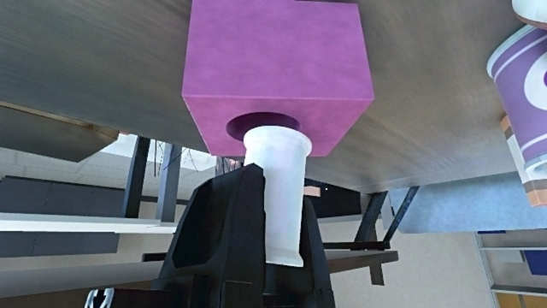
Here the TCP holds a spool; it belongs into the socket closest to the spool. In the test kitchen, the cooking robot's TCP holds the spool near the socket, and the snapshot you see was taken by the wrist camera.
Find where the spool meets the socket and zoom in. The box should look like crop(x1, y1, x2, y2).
crop(190, 70, 380, 260)
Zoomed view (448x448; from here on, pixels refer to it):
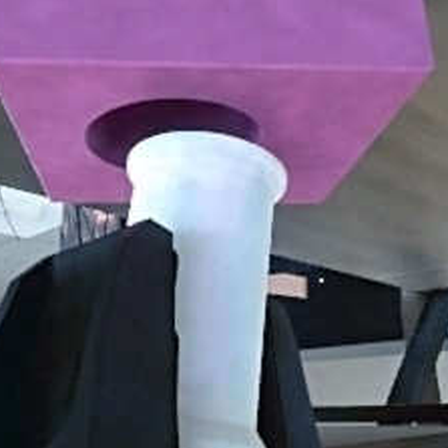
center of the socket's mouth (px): (174, 142)
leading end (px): (206, 172)
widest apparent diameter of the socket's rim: 176 px
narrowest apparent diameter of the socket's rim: 77 px
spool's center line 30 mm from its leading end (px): (185, 333)
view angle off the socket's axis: 65 degrees
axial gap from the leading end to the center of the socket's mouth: 5.9 mm
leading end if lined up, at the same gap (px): (174, 171)
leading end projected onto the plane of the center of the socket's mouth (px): (205, 143)
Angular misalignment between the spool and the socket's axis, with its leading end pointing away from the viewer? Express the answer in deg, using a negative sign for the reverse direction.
5
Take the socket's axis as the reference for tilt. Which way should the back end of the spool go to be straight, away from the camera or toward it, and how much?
Away from the camera, 5 degrees.
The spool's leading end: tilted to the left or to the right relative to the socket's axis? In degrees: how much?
right, 9 degrees
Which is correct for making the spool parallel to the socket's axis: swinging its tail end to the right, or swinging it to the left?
right
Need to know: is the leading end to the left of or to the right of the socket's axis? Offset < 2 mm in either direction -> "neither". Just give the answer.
right
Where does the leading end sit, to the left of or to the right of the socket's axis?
right
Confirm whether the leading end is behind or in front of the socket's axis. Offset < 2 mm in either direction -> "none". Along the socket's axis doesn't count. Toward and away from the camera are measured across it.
none
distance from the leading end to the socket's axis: 6.0 mm
